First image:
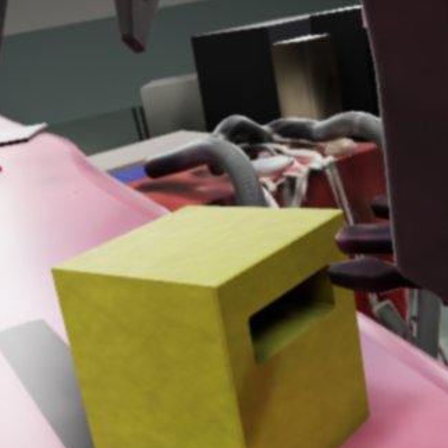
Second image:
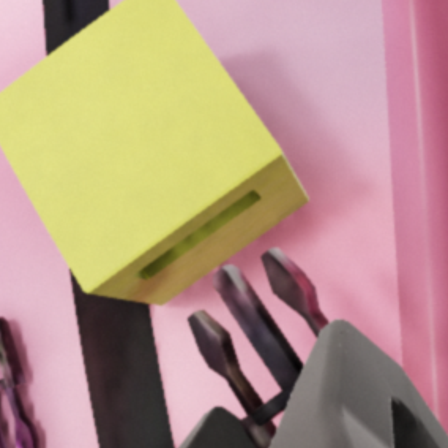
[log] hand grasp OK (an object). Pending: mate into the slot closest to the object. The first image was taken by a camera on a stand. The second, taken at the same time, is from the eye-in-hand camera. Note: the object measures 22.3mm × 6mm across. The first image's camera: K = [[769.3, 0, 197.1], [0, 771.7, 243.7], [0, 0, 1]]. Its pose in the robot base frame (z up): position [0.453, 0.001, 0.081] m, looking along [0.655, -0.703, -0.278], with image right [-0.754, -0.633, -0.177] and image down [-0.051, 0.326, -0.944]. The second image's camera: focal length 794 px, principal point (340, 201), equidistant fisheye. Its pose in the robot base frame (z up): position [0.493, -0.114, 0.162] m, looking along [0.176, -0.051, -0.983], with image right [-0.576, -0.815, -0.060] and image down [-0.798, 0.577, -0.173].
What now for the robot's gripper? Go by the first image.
Tilt the object's back end 3 degrees down in the image, pivoting on its leading end. Turn it 21 degrees clockwise, as seen from its back end. Shift the object 13 mm down in the image and 4 mm farther from the camera. Then slide it straight in.

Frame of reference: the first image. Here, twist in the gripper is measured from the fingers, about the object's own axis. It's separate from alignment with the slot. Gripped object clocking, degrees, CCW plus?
+2°

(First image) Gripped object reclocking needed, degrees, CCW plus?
-2°
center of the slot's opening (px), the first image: (295, 312)
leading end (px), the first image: (340, 239)
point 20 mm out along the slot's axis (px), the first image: (404, 326)
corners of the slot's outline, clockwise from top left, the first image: (247, 318), (329, 263), (335, 307), (256, 368)
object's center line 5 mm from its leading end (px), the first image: (368, 239)
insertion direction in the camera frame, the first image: [-0.75, -0.05, 0.65]
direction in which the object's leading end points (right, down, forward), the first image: [-0.74, 0.00, 0.68]
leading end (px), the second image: (222, 270)
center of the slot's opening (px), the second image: (198, 236)
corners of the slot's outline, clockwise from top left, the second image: (132, 276), (253, 188), (261, 198), (147, 280)
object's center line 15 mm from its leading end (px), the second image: (276, 352)
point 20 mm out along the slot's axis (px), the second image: (263, 333)
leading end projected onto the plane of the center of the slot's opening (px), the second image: (187, 218)
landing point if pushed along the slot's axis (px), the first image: (289, 237)
